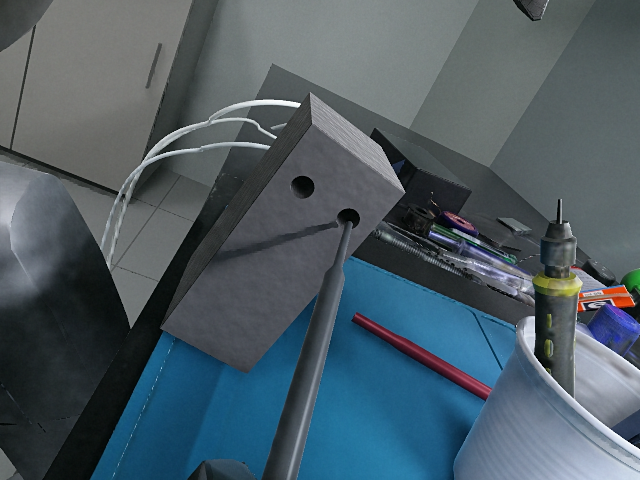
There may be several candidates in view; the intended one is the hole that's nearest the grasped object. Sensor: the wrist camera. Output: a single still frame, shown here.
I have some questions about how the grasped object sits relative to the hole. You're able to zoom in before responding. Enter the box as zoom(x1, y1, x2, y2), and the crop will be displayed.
zoom(320, 180, 420, 280)
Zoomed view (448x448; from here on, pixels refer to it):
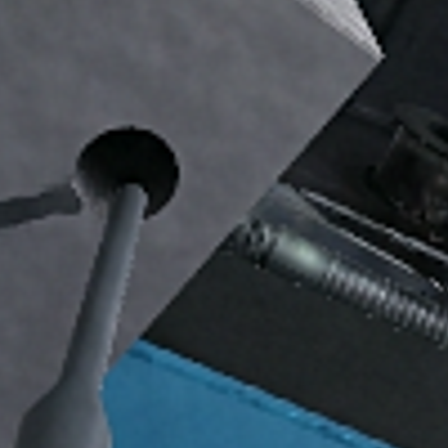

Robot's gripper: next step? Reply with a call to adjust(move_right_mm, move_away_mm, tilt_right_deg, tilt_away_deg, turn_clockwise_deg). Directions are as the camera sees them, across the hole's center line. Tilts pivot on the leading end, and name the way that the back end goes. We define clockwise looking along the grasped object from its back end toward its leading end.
adjust(0.0, 0.0, 12, 0, 0)

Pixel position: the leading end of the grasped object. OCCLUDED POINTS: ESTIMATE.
(130, 198)

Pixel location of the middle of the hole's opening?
(126, 175)

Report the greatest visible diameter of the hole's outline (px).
105 px

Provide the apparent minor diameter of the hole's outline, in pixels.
95 px

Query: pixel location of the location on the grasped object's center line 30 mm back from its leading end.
(71, 411)

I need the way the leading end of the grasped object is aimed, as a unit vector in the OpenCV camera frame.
[0.17, -0.47, 0.86]

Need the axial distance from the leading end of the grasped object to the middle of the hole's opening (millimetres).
4.0 mm

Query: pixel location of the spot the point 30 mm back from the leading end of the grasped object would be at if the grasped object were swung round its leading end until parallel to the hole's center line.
(171, 397)

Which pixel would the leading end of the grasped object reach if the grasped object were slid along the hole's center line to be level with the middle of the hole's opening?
(126, 176)
